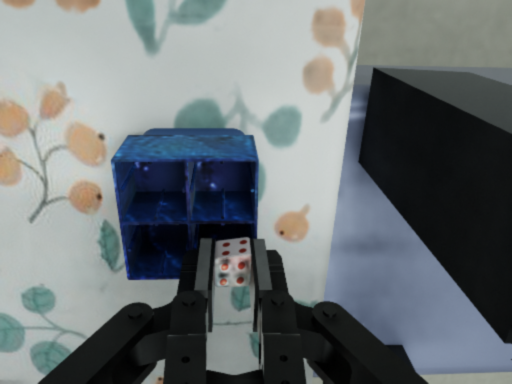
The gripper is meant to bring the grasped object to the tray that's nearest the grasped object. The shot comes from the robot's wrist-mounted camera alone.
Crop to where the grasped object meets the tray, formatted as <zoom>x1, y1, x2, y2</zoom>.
<zoom>200, 200, 330, 330</zoom>
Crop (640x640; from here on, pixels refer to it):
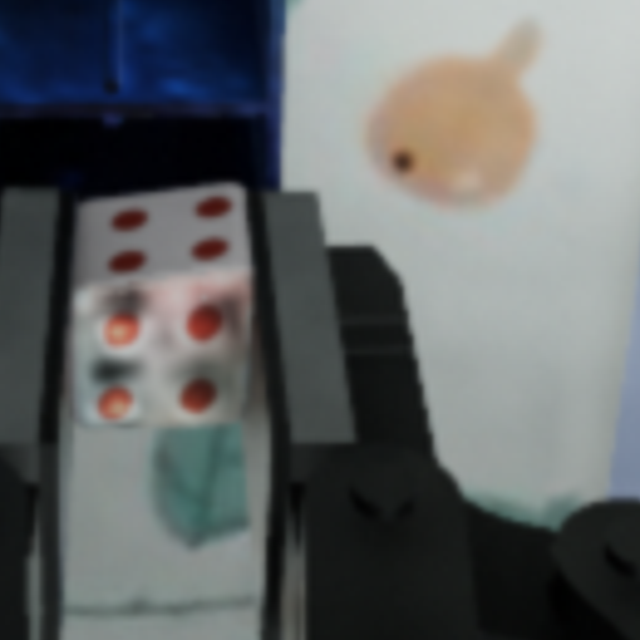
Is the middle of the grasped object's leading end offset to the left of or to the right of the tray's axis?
Right
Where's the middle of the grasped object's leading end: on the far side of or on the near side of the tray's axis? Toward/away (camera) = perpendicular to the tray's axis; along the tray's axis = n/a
Near side
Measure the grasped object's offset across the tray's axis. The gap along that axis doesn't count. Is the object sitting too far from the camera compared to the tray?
No
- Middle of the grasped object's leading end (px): (160,255)
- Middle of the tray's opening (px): (114,251)
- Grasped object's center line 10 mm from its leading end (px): (162,315)
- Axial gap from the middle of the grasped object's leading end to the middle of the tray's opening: 0.26 cm
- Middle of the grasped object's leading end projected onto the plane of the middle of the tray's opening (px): (160,240)
